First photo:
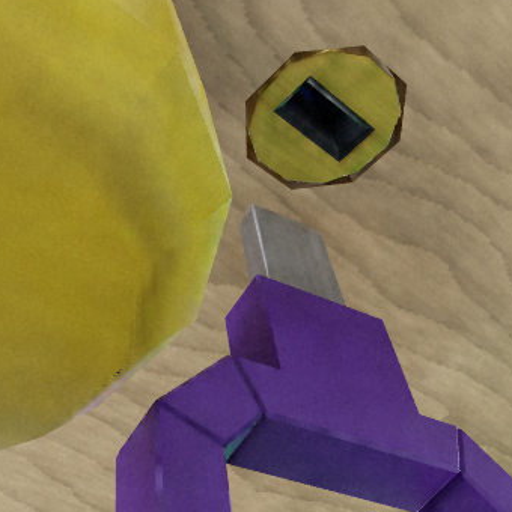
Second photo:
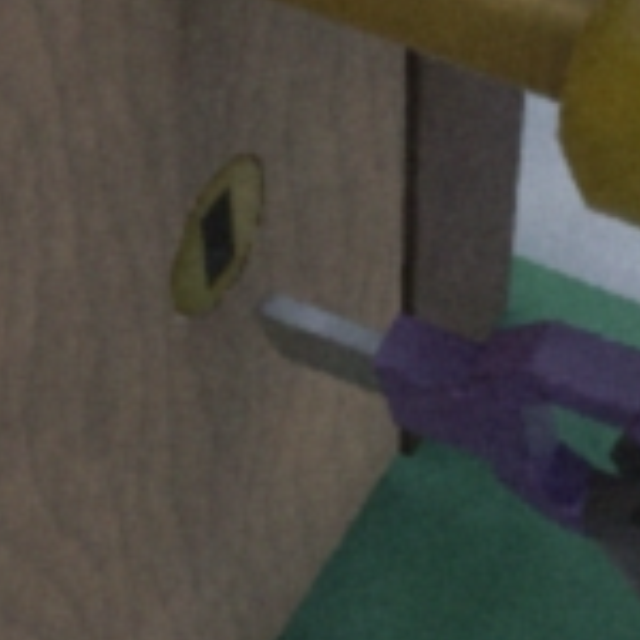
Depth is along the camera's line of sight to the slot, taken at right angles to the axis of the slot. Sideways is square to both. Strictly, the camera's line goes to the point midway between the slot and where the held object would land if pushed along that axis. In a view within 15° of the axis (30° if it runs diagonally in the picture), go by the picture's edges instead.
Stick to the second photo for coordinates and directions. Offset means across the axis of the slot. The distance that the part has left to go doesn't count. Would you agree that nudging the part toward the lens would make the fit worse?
Yes
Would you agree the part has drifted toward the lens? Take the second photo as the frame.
Yes
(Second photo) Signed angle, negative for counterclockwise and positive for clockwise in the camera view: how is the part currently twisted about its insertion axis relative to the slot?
-15°
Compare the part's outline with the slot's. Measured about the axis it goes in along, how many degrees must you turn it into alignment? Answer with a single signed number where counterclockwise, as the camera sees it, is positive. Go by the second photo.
-15 degrees
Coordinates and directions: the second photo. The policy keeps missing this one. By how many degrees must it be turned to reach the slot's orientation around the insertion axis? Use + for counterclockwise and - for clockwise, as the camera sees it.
-15°
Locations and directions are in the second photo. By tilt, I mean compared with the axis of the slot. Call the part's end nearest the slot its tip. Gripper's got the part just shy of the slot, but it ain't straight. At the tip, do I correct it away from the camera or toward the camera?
Toward
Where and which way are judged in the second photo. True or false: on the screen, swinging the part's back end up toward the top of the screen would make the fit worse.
True
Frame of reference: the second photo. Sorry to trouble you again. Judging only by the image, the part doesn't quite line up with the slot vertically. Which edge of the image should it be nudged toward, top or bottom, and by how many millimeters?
Top, 6 mm
